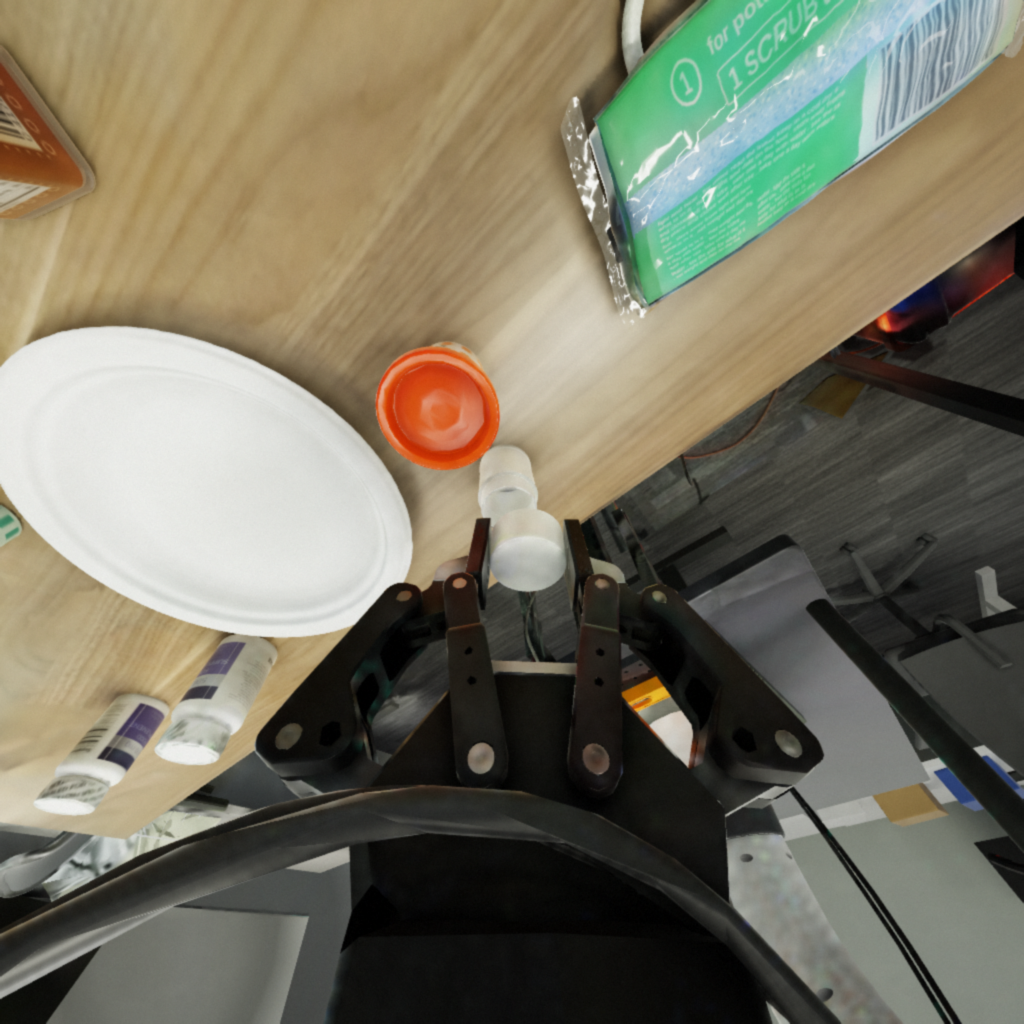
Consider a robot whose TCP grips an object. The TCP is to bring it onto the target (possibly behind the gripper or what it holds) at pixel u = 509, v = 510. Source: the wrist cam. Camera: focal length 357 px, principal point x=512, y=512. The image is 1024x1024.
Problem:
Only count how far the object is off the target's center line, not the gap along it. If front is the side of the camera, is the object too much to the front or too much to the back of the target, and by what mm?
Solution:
Too much to the front, 2.7 mm.
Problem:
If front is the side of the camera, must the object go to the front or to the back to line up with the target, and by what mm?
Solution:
To the back, 2.7 mm.
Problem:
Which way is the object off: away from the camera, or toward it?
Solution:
toward
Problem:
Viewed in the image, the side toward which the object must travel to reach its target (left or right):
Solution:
Left
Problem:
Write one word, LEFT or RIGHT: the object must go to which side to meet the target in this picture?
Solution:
LEFT
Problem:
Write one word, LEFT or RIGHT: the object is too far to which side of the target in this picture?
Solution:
RIGHT
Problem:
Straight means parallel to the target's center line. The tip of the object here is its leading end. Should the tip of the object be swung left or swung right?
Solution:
It should be swung left.
